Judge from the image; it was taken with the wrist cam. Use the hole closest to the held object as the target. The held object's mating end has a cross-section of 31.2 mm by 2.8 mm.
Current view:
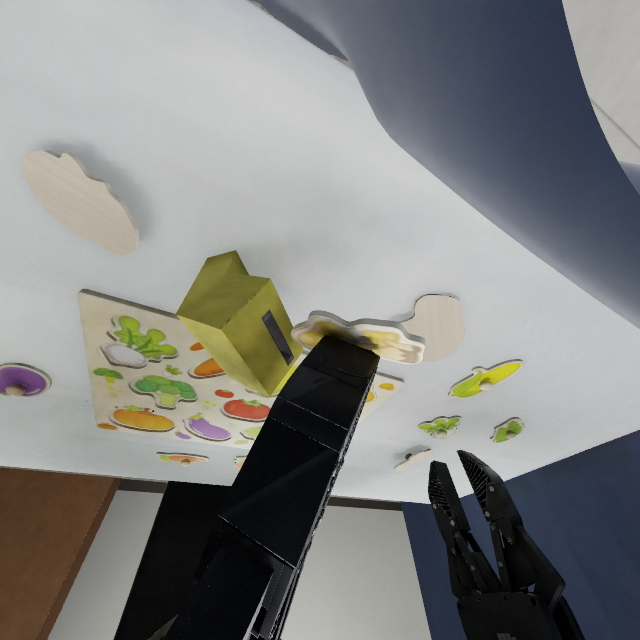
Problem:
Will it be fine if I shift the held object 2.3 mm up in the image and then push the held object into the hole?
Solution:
No. That move goes the wrong way. Swing the held object's back end 12° down in the image and 11° away from the camera, pivoting on its leading end. Twist it 16° clockwise, as seen from its back end. Shift the held object 2.3 mm down in the image. Then slide it straight in.
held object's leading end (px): (298,341)
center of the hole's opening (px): (279,339)
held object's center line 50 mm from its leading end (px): (382,341)
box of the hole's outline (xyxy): [264, 314, 292, 362]
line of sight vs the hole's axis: 51°
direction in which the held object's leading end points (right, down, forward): [-0.76, 0.05, 0.65]
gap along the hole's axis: 13.5 mm
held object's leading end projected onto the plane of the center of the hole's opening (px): (280,335)
